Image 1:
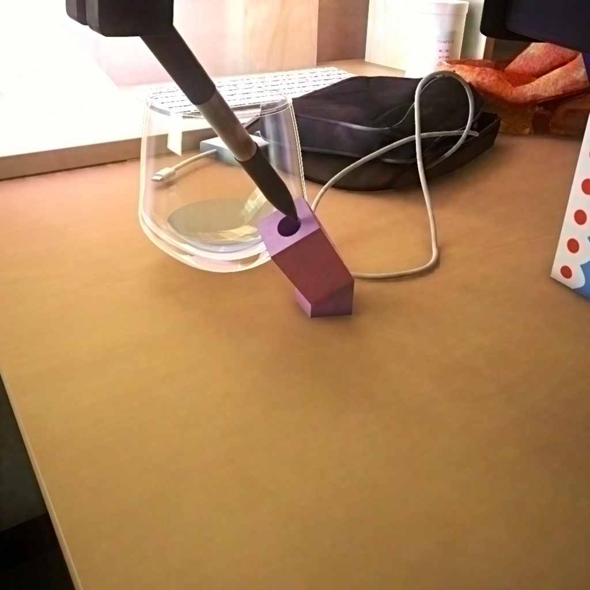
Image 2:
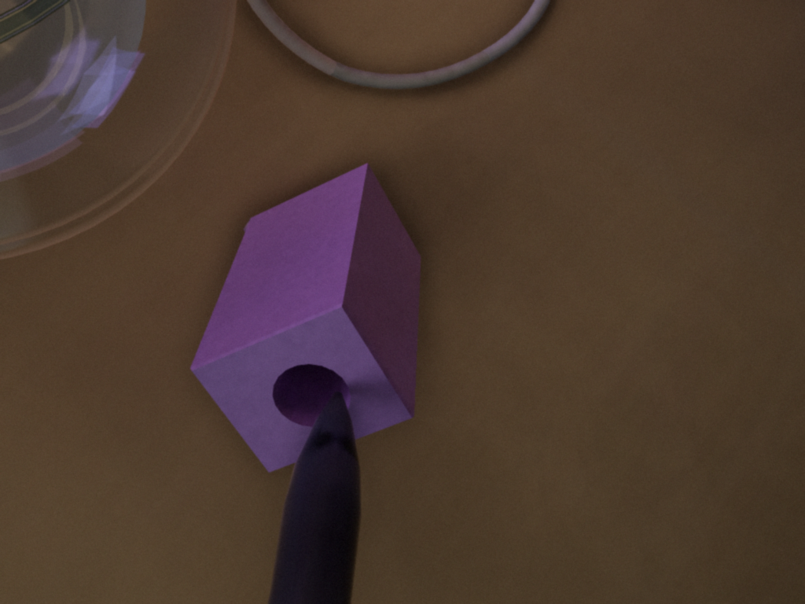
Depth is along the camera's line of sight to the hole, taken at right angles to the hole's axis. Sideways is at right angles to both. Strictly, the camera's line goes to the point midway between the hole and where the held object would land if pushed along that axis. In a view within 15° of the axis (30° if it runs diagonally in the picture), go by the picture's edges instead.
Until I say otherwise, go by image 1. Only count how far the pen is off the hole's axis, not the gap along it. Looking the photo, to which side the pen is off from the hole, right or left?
Right
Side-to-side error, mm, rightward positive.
4 mm
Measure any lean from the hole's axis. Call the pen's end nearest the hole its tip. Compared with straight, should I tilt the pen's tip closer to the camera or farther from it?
Closer to the camera.
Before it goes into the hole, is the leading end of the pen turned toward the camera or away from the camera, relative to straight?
away
